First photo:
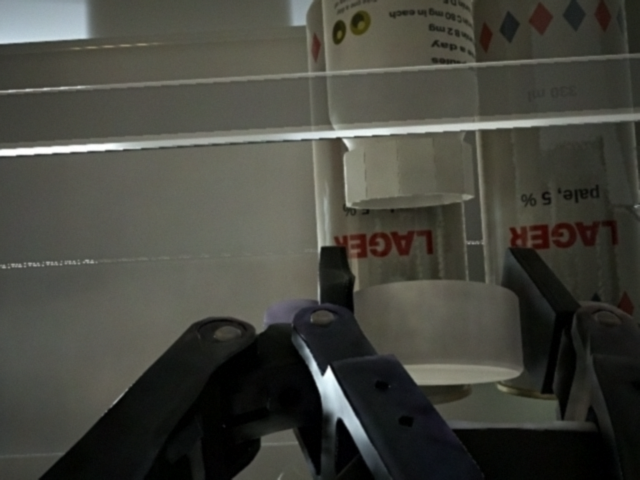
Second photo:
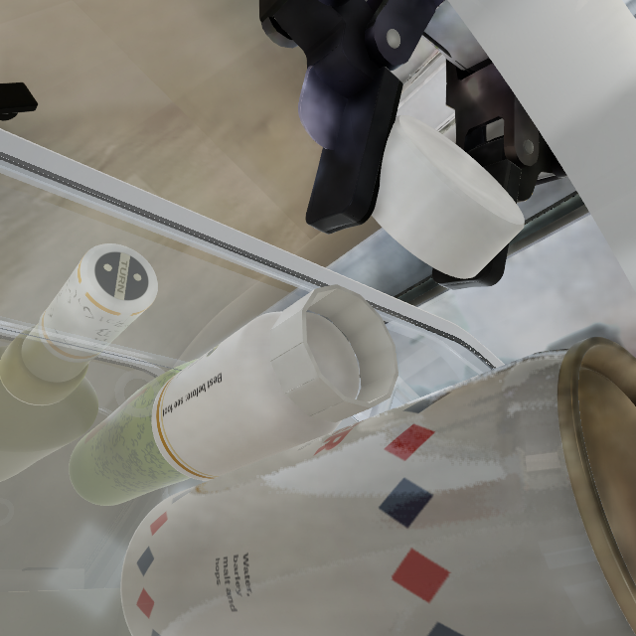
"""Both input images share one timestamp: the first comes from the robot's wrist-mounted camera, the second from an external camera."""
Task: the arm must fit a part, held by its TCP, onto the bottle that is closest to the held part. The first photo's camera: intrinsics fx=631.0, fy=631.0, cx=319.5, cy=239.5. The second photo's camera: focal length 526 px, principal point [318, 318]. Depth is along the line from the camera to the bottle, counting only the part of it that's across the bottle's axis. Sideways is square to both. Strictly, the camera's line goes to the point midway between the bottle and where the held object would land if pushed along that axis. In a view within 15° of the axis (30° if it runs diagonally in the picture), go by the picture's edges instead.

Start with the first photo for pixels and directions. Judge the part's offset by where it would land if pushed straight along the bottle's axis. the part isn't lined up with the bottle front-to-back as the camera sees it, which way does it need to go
back, away from the camera
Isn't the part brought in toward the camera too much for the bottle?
Yes
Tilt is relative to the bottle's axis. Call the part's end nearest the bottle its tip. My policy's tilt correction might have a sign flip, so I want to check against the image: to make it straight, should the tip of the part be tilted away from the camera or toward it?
The tip should be tilted toward the camera.
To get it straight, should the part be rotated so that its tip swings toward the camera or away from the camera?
Toward the camera
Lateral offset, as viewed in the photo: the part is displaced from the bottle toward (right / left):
Right
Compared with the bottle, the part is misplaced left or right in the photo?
Right
